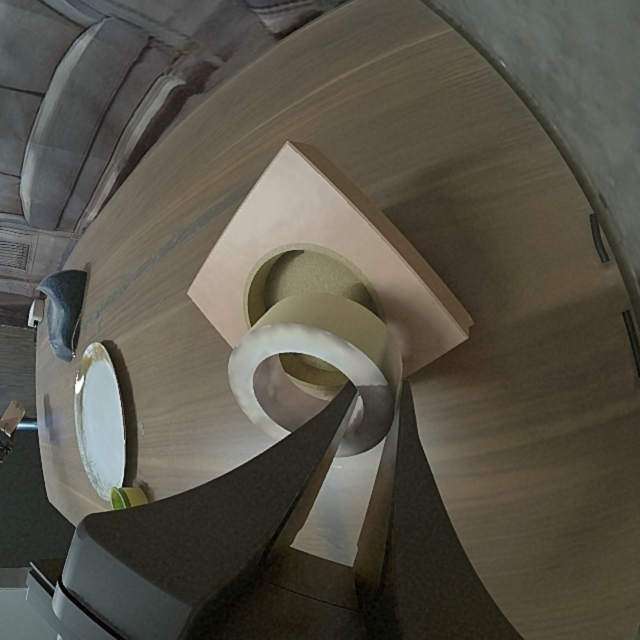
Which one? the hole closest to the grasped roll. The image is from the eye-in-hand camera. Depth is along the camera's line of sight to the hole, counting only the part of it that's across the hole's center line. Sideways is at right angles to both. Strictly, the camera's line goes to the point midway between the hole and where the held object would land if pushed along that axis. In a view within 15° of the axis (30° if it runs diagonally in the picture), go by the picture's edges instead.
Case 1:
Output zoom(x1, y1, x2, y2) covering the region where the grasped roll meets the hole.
zoom(210, 120, 550, 460)
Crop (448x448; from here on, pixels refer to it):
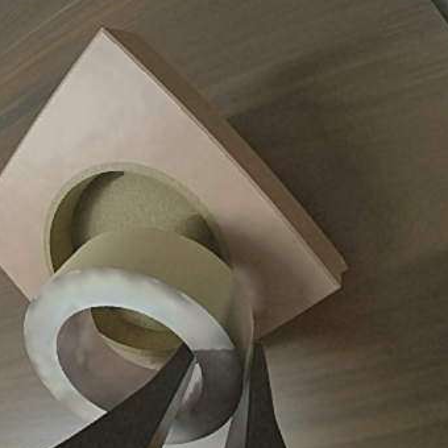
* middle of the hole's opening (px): [128, 267]
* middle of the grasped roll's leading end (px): [152, 320]
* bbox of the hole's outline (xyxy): [49, 171, 224, 350]
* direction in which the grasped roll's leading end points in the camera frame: [0.31, -0.47, 0.83]
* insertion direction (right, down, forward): [0.42, -0.39, 0.82]
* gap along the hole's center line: 15 mm
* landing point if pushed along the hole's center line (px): [168, 300]
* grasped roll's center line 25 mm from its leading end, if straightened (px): [117, 361]
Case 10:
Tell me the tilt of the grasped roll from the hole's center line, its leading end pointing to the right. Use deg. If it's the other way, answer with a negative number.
-7.8
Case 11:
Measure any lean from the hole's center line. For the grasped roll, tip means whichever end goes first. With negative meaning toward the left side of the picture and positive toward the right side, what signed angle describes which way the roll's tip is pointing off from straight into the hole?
-7.8°
